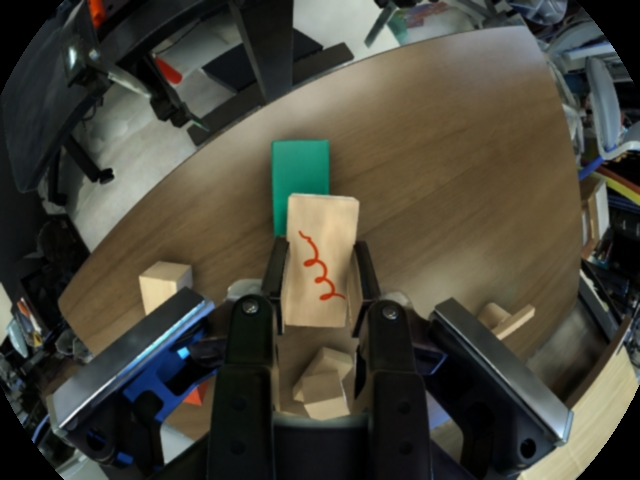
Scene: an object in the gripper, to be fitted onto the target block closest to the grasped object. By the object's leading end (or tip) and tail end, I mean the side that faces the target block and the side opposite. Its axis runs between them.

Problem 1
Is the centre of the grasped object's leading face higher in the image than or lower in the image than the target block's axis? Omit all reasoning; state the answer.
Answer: lower
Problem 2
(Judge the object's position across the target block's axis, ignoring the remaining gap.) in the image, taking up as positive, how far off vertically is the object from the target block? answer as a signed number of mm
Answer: -28 mm
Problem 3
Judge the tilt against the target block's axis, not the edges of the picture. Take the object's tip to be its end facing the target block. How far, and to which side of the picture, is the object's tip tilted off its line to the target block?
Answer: 5° to the right
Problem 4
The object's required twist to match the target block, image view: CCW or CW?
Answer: CCW
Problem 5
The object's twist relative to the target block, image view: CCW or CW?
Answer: CW
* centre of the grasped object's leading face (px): x=318, y=257
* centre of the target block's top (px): x=301, y=196
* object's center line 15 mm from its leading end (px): x=318, y=269
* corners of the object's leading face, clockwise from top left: x=291, y=192, x=353, y=197, x=341, y=311, x=287, y=308
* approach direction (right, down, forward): [-0.12, -0.27, 0.96]
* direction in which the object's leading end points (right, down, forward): [-0.02, -0.27, 0.96]
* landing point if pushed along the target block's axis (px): x=314, y=247
